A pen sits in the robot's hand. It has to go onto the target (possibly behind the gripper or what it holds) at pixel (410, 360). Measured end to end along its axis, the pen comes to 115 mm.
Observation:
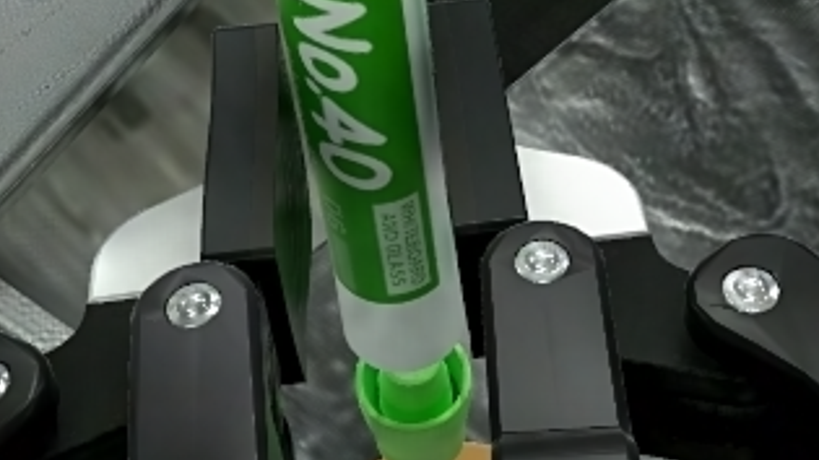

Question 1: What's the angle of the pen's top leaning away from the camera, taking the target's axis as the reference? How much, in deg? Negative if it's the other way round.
4
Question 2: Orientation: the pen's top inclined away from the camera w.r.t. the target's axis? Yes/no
Yes
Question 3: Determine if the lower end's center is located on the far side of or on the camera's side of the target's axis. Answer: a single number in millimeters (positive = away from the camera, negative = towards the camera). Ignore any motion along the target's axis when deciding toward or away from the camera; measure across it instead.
-0.6
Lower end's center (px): (404, 319)
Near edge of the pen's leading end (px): (411, 374)
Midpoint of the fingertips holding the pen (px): (365, 75)
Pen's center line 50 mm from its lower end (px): (369, 104)
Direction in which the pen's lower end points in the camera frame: [0.05, 0.68, 0.73]
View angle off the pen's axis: 32°
